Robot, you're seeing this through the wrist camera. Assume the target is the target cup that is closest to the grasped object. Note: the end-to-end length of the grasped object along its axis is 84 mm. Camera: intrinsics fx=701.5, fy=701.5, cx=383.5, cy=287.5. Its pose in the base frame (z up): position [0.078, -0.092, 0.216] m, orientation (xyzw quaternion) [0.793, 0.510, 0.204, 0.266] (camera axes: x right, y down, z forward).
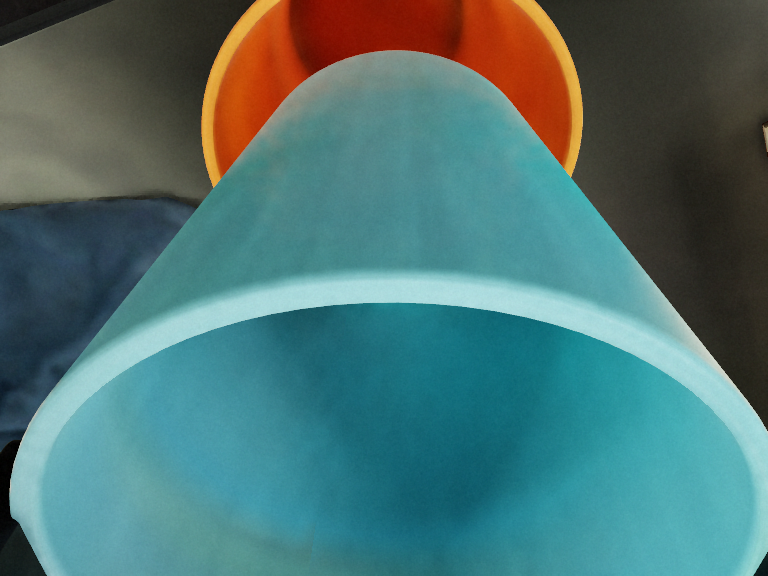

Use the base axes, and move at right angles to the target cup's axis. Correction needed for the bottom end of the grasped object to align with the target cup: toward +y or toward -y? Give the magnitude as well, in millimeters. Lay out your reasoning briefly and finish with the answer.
Move to the right ≈ 0.6 mm, along [0.28, 0.96, 0.00]
Move further from the camera ≈ -2.8 mm, along [0.96, -0.28, 0.00]
y: 0.6 × 0.96 + -2.8 × -0.28 = 1.4 mm
Final answer: +y, 1.4 mm
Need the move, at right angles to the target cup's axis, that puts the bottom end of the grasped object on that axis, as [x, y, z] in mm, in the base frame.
[-2.6, 1.4, 0.0]
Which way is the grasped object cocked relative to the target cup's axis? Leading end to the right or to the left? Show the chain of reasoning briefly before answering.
Leading end at (396, 185)
50 mm back along its center line: (394, 356)
If it were straight, that would be at (418, 362)
The difference has a component of 22.9 px to the left
At about 6.9 px/mm, that's 22.9 / 6.9 = 3.3 mm
Its back end leans asin(3.3 / 50) = 4° that way, so its leading end points to the right
Final answer: Right
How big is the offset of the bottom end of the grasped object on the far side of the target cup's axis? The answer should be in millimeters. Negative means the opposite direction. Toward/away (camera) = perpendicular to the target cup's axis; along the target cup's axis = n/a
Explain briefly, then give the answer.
Leading end at (396, 185), target cup at (394, 151)
Gap along the axis ≈ 8.9 mm
Pushed straight in, it lands at (393, 163)
Its miss has a component of 12.1 px further from the camera
Scale that way ≈ 4.25 px/mm
Offset = 12.1 / 4.25 = 2.8 mm
Final answer: 2.8
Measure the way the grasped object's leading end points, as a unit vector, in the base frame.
[0.05, 0.05, -1.00]
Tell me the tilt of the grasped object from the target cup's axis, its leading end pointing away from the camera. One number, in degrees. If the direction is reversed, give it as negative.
2
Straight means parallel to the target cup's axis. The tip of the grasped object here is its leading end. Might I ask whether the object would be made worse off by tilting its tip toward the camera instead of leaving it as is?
No
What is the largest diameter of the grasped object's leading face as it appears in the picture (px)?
277 px
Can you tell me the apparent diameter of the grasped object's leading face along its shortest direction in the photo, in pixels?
245 px
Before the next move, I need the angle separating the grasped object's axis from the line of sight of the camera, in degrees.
29 degrees
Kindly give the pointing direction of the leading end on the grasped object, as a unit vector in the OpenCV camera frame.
[0.02, -0.61, 0.79]
